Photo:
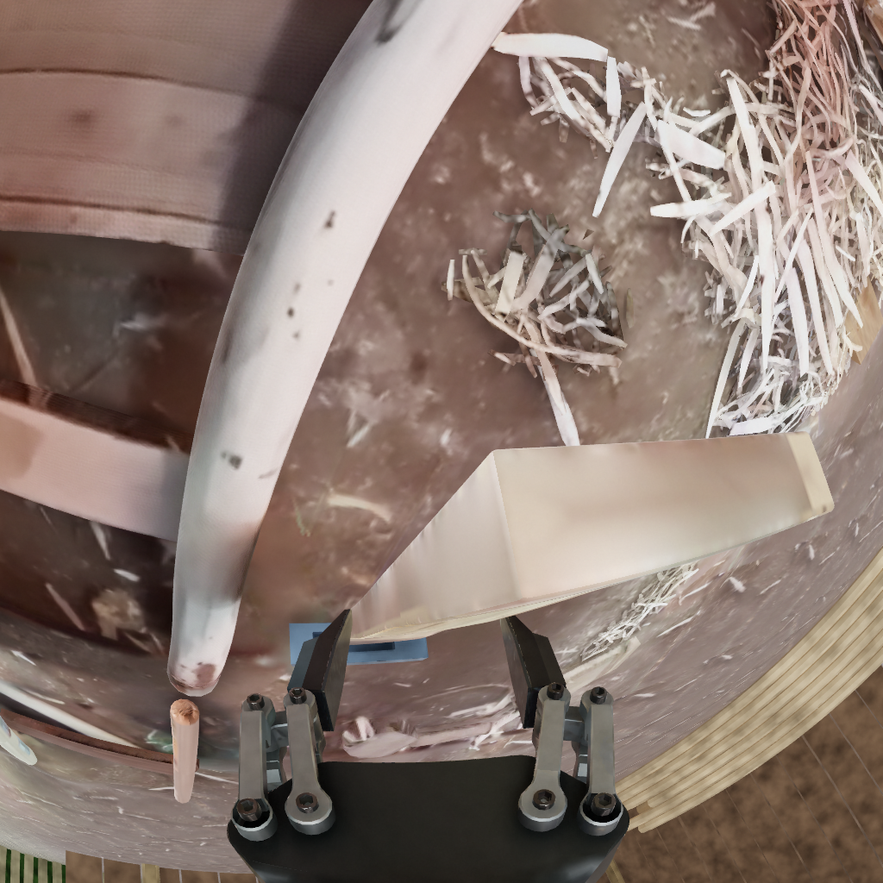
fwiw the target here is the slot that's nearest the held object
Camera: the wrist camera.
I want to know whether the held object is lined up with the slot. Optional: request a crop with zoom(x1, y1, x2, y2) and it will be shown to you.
zoom(240, 480, 480, 720)
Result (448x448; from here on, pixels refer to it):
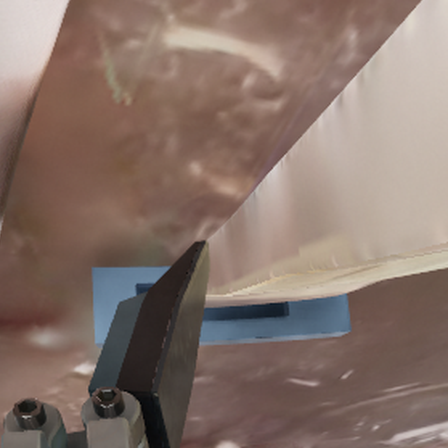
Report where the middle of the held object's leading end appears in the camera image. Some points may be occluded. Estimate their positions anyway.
[262, 286]
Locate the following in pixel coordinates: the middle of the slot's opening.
[212, 301]
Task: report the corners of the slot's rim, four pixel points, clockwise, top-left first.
[135, 283], [285, 277], [289, 316], [137, 323]
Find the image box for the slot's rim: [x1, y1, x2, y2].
[135, 277, 289, 323]
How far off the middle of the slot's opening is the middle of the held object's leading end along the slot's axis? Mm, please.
Can't tell exactly from nearly end-on: about 7 to 43 mm. A side view would help.
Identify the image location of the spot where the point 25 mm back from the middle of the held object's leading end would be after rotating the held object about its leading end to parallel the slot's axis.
[270, 276]
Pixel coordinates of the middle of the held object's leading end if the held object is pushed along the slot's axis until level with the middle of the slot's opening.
[259, 290]
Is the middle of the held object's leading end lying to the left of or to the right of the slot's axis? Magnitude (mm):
18.5 mm right
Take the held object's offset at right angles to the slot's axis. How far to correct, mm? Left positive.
18.5 mm
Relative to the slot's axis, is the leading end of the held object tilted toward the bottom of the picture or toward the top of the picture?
Up
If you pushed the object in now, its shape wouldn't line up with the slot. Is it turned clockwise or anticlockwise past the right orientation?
It's turned anticlockwise past it.
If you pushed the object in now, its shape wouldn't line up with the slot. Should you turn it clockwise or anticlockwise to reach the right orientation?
Turn it clockwise.
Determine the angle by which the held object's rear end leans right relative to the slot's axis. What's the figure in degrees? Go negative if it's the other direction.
+1
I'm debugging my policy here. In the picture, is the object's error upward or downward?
Upward
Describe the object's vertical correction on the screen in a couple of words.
Move it down
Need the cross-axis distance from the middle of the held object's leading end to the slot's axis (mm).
19.4
